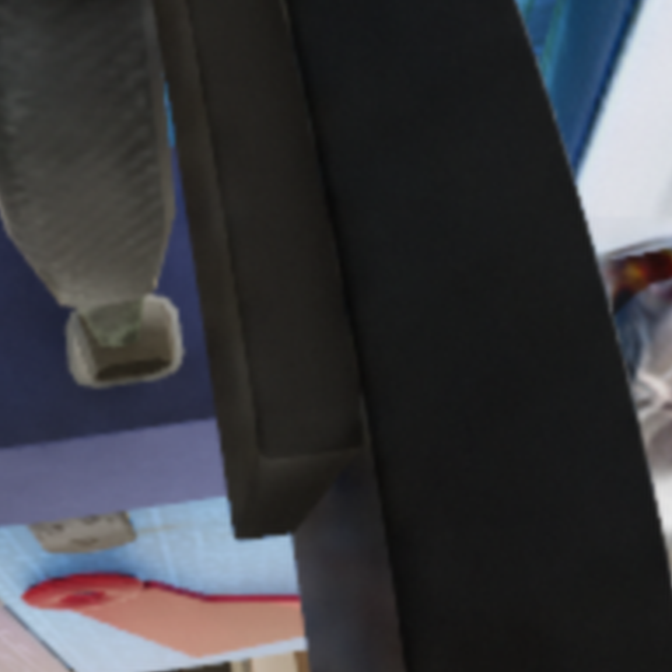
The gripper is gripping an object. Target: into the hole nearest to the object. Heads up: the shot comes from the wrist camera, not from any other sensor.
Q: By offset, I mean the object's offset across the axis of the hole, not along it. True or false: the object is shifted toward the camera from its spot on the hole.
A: True
